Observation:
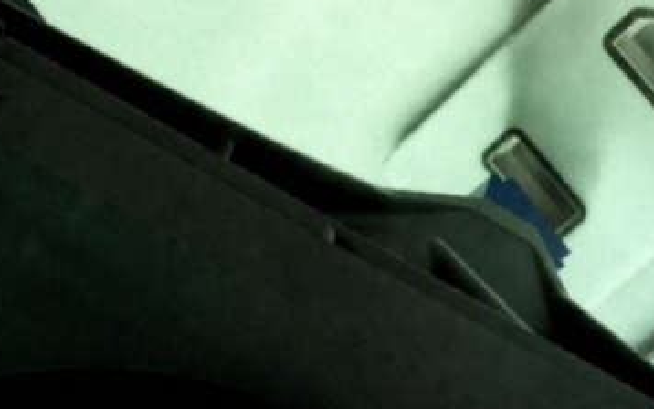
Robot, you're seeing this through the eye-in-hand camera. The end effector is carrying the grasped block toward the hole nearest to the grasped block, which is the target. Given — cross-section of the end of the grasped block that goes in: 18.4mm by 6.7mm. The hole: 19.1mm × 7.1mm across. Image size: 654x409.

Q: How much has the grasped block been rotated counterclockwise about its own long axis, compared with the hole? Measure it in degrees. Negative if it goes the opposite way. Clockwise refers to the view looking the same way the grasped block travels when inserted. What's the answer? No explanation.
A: -1

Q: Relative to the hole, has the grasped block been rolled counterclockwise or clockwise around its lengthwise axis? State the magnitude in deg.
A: 1 degree clockwise

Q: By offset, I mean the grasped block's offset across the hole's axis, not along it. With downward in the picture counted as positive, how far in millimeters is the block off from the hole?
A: +5.4 mm

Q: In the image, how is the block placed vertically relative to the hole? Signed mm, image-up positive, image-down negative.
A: -5.4 mm

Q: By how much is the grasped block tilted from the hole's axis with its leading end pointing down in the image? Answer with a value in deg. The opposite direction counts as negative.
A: +3

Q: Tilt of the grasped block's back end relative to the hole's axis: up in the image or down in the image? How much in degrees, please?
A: 3 degrees up

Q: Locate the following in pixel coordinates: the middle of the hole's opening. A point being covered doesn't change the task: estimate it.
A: [532, 185]

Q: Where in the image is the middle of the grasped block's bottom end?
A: [529, 224]

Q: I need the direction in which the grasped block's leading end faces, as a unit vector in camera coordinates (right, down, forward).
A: [0.36, -0.04, 0.93]

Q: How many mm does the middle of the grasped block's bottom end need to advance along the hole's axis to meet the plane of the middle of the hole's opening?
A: 8.9 mm

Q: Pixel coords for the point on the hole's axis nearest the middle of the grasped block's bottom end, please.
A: [516, 195]

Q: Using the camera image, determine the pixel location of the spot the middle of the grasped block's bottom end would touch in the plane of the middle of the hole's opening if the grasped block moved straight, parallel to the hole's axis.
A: [545, 213]
